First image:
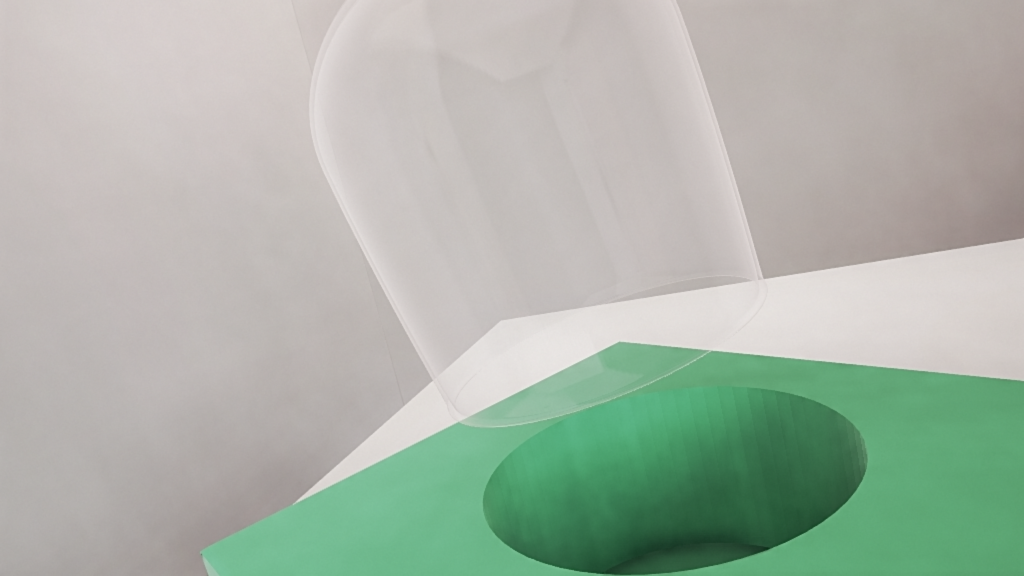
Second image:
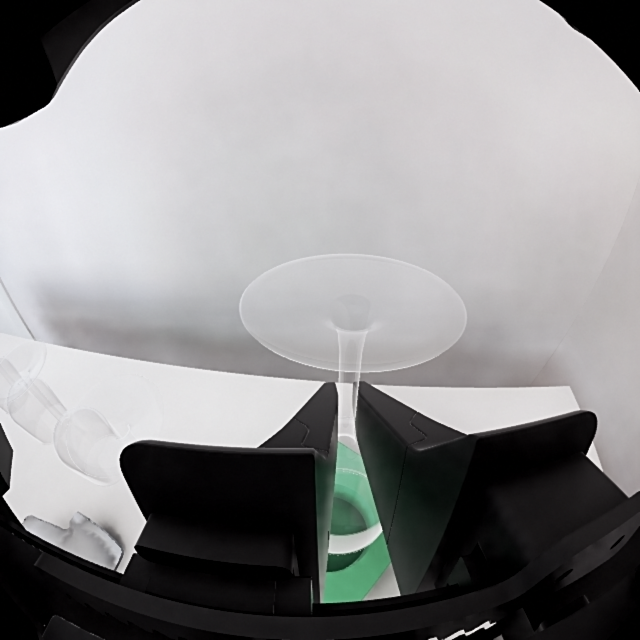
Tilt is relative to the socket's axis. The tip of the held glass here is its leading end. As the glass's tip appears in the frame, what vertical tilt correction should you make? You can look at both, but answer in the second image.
Tip tilted up
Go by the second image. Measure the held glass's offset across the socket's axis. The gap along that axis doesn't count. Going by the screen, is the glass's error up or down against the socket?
The error is up on the screen.
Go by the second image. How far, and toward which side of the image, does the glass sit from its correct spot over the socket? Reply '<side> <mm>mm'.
right 6mm
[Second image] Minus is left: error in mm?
6 mm
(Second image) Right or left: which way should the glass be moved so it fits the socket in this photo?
left
